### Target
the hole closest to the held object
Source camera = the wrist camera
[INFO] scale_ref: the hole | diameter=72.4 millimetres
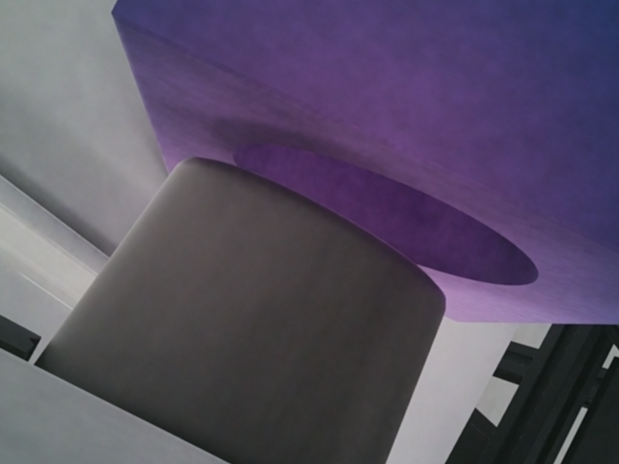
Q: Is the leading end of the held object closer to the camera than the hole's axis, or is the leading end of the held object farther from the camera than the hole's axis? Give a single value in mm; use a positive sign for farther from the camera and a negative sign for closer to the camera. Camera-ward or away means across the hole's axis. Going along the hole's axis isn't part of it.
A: -13
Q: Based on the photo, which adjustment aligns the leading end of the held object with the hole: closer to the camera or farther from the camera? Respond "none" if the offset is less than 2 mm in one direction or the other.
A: farther
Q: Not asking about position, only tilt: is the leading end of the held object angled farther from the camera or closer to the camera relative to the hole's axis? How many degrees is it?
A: 0 degrees
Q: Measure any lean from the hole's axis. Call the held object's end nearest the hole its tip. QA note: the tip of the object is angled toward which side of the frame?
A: Right
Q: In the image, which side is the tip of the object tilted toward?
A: Right
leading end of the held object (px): (315,230)
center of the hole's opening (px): (379,220)
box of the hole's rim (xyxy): [232, 143, 538, 285]
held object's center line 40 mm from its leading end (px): (219,406)
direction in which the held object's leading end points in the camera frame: [0.47, -0.87, 0.15]
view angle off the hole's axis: 78 degrees
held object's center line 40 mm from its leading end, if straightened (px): (235,414)
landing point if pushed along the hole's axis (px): (334,186)
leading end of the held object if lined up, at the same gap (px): (362,261)
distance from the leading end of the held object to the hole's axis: 18 mm
